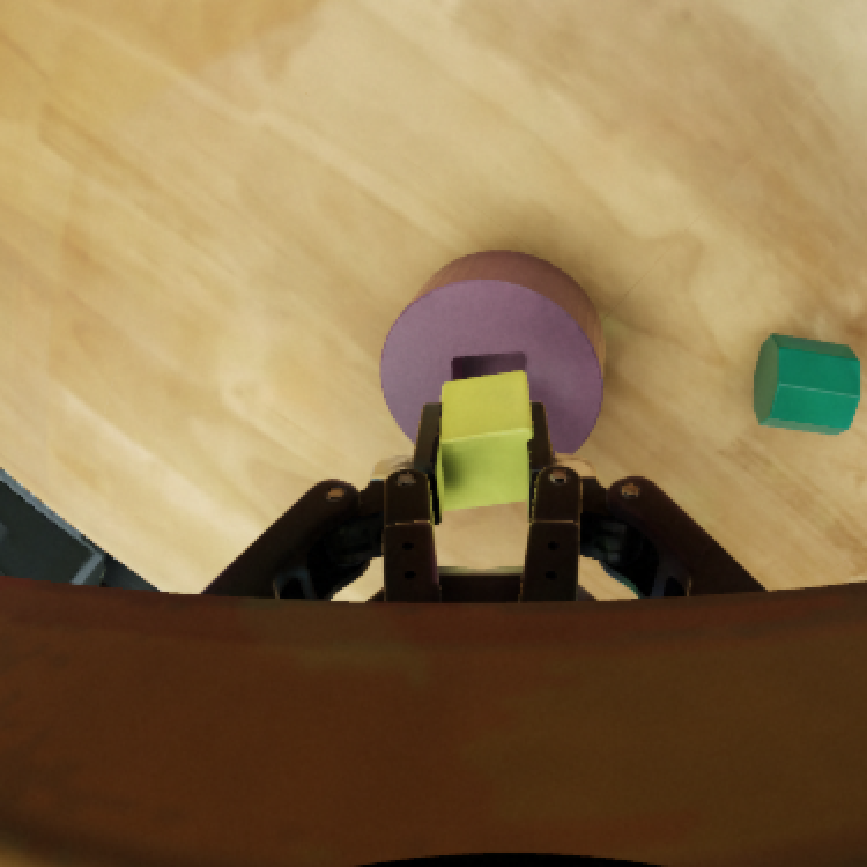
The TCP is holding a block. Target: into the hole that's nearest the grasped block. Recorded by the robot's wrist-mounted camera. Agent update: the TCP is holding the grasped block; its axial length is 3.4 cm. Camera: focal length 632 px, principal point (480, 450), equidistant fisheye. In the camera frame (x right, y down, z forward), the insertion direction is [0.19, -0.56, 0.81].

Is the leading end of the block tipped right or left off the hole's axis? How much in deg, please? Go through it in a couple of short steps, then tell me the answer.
Leading end at (484, 410)
30 mm back along its center line: (484, 463)
If it were straight, that would be at (466, 460)
The difference has a component of 17.8 px right
At about 3.24 px/mm, that's 17.8 / 3.24 = 5.5 mm
Its tail end leans asin(5.5 / 30) = 11° that way, so its leading end points left
Answer: Left, 11 degrees
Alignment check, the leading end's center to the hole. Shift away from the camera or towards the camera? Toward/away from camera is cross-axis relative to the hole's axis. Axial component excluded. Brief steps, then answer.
Leading end at (484, 410), hole at (488, 388)
Gap along the axis ≈ 34.8 mm
Pushed straight in, it lands at (500, 365)
Its miss has a component of 25.5 px towards the camera
Scale that way ≈ 2.18 px/mm
Offset = 25.5 / 2.18 = 11.7 mm
Answer: Away
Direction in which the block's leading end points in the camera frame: [0.01, -0.60, 0.80]
